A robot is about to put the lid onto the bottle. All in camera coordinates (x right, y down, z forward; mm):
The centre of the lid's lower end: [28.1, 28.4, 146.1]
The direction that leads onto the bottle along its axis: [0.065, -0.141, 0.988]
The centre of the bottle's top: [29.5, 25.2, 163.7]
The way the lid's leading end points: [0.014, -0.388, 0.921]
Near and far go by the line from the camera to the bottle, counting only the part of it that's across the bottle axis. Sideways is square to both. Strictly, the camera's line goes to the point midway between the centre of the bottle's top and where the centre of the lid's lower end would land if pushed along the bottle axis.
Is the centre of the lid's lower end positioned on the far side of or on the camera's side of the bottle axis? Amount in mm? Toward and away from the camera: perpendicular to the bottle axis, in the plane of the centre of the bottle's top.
0.6 mm to the far side
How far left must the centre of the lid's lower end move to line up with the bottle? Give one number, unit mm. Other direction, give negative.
-0.4
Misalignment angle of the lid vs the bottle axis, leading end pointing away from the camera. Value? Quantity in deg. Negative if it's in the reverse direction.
-15
